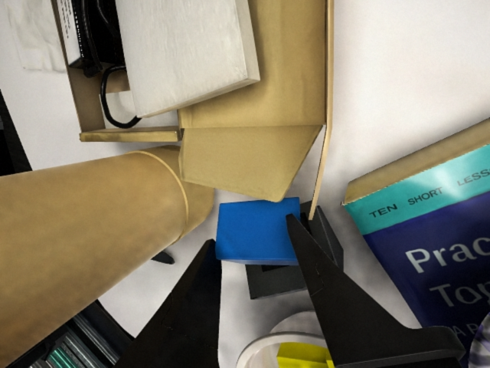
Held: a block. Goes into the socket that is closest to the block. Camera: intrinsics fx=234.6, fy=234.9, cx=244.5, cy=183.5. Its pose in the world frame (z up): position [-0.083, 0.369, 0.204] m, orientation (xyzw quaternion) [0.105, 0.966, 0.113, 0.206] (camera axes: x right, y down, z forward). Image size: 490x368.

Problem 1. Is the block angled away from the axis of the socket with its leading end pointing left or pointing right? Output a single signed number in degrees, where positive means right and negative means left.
-2
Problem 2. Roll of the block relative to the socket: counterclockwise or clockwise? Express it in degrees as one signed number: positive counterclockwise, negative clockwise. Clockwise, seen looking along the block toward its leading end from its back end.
-14
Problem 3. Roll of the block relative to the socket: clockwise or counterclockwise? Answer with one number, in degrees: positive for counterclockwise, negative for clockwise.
-14
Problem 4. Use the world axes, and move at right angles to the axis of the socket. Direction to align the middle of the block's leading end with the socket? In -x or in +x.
-x
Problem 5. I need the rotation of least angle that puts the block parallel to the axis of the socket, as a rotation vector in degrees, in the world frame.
[1, 1, 1]
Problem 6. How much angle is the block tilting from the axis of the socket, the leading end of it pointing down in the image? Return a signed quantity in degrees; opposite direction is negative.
-1
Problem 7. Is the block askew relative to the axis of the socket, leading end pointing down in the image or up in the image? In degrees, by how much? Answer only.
Up, 1°
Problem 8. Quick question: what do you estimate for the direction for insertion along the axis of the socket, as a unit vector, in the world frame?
[0.04, 0.62, -0.78]
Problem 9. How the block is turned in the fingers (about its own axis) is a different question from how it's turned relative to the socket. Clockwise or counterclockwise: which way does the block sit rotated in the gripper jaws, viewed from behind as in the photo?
Clockwise
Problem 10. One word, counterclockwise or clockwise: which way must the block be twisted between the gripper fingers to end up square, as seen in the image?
counterclockwise
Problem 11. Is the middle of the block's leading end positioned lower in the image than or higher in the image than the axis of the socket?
Lower
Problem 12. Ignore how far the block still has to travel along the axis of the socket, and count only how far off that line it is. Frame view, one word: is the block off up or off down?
down
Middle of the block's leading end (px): (270, 238)
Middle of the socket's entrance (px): (284, 241)
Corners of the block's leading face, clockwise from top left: (246, 215), (297, 212), (299, 265), (243, 264)
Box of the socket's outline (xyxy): [253, 211, 319, 272]
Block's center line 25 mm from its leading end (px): (257, 229)
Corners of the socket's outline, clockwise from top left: (253, 227), (304, 211), (319, 258), (262, 272)
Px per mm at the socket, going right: 1.3
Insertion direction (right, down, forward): [0.41, 0.40, 0.82]
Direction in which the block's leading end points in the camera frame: [0.38, 0.39, 0.84]
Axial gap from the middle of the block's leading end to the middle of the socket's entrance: 24 mm
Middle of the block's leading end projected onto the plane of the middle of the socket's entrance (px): (281, 245)
